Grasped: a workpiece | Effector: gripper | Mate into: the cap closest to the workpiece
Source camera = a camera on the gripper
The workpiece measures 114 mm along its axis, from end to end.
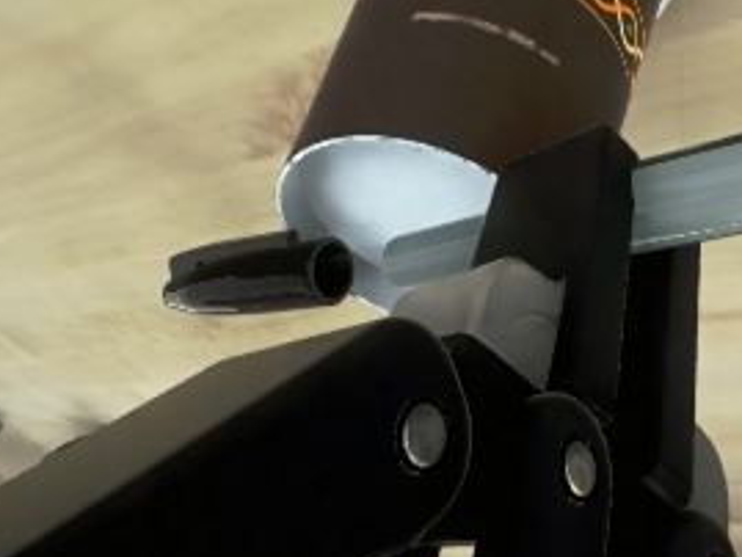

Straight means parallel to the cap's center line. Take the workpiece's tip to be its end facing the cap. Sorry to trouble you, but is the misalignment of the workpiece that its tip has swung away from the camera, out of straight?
Yes

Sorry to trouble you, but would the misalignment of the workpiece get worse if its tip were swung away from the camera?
Yes

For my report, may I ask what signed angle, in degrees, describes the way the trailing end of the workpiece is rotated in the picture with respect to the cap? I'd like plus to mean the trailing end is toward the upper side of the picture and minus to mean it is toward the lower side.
+3°

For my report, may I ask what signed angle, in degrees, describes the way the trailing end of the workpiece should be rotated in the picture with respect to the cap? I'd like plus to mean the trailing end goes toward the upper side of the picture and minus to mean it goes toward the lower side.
-3°

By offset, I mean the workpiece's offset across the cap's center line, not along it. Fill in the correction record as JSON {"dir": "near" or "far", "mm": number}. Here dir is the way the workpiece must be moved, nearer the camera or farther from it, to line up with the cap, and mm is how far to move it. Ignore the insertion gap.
{"dir": "far", "mm": 2.3}
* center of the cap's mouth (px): (332, 270)
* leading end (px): (401, 261)
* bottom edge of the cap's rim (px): (334, 298)
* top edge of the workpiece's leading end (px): (398, 235)
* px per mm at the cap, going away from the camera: 3.7
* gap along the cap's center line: 19.7 mm
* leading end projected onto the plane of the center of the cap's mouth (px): (324, 272)
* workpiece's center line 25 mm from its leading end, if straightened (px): (517, 244)
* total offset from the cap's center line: 2.3 mm
